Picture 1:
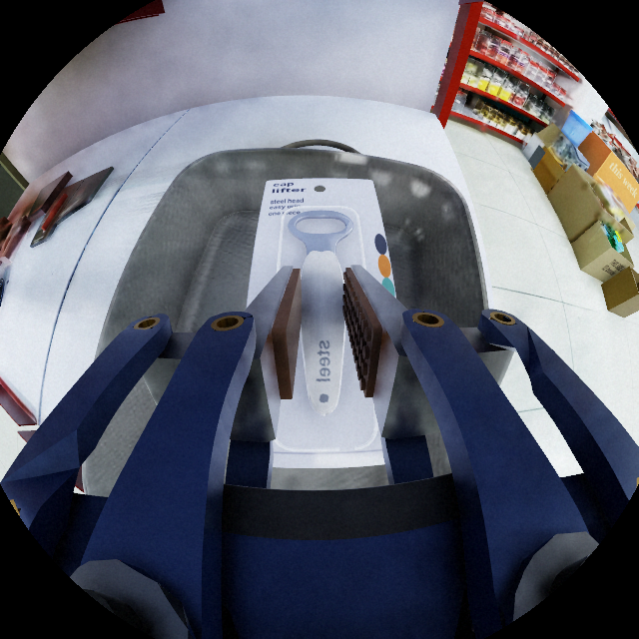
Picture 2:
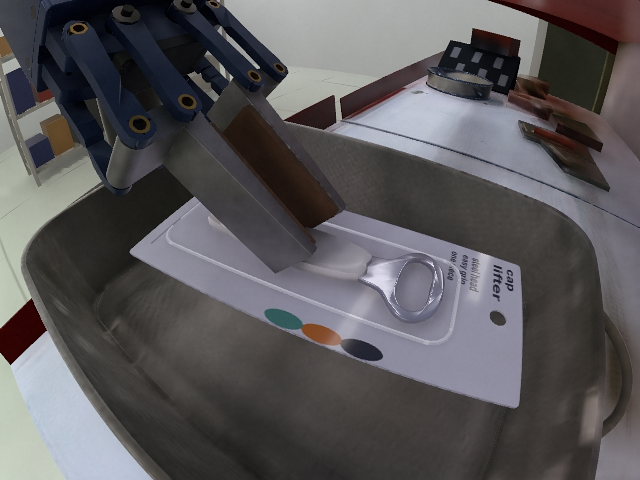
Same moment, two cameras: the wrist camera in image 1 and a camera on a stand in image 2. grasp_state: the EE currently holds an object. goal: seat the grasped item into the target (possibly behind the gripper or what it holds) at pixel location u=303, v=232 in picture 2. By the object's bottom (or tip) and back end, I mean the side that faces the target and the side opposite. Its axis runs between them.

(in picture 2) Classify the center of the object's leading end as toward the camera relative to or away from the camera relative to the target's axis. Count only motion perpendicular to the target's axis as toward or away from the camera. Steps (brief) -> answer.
Picture 2: bottom at (328, 263), target at (303, 232)
Picture 1: bottom at (321, 285), target at (273, 337)
Let g be the gap along the axis, d the offset away from picture 2's camera, and s the offset to the right in picture 2
s ≈ 10.7 mm
In picture 2 it looks -12.4 mm out along the axis: 0.77 g + 0.63 d - 0.03 s = -12.4
In picture 1 it looks 31.8 mm across the axis (right is positive): -0.98 d + 0.17 s = 31.8
Solving: g = 9.3 mm, d = -30.6 mm
=> toward

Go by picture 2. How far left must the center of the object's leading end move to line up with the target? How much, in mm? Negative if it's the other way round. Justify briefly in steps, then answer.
Bottom at (328, 263), target at (303, 232)
Gap along the axis ≈ 9.3 mm
Pushed straight in, it lands at (327, 279)
Its miss has a component of 24.0 px right
Scale that way ≈ 2.24 px/mm
Offset = 24.0 / 2.24 = 10.7 mm
=> 10.7

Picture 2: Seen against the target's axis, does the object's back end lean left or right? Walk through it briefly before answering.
Bottom at (328, 263)
10 mm back along its center line: (330, 244)
If it were straight, that would be at (329, 244)
The difference has a component of 0.7 px right
At about 2.69 px/mm, that's 0.7 / 2.69 = 0.3 mm
Its back end leans asin(0.3 / 10) = 2° that way, so its bottom points left
=> right

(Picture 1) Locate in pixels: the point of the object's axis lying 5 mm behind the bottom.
(321, 280)

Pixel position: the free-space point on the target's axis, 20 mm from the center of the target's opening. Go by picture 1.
(265, 324)

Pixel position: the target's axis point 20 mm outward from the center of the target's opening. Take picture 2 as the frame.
(302, 197)

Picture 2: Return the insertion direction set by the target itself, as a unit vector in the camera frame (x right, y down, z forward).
[-0.01, 0.76, 0.65]

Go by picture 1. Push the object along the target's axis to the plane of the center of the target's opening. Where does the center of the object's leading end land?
(321, 293)
